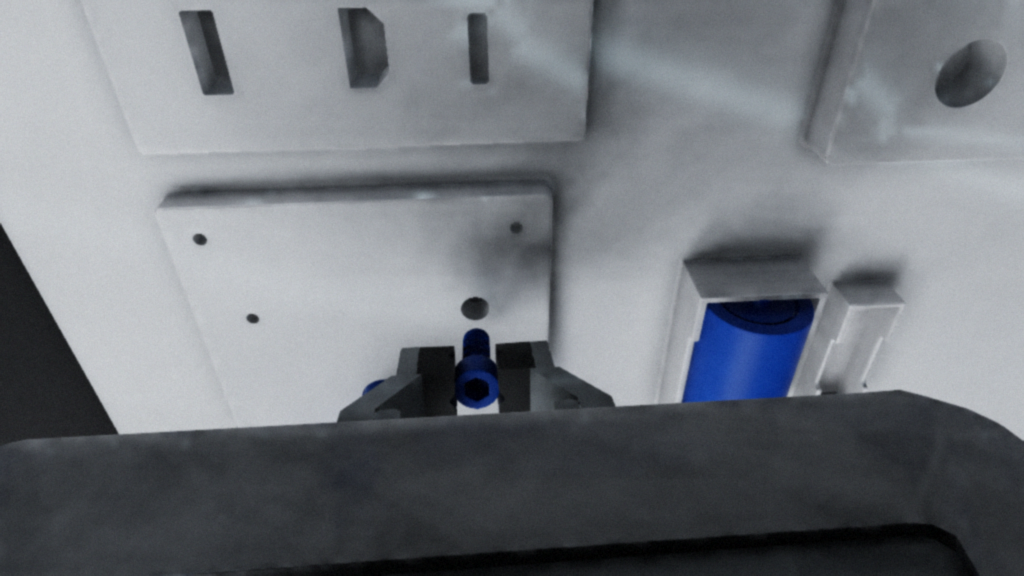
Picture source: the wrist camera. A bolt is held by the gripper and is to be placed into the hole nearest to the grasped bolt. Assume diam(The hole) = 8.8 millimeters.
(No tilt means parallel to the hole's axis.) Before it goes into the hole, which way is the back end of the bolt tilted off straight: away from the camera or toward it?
The back end is tilted 12° toward the camera.
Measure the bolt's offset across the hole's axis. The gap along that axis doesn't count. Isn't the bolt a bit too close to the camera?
No
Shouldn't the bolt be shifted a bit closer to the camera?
Yes
